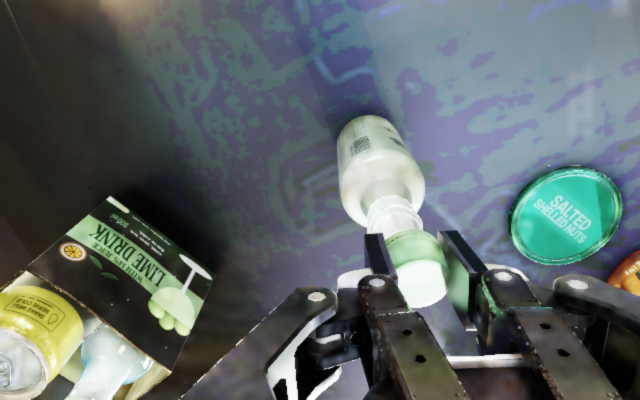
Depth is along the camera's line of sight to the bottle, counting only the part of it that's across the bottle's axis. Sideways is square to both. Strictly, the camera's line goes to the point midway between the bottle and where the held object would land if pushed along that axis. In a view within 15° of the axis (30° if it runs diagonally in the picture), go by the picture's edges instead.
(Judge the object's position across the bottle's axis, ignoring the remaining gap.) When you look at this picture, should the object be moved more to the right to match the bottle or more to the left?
left
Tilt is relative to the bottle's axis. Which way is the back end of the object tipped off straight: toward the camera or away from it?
The back end is tipped away from the camera.
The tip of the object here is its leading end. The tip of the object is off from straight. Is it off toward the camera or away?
toward
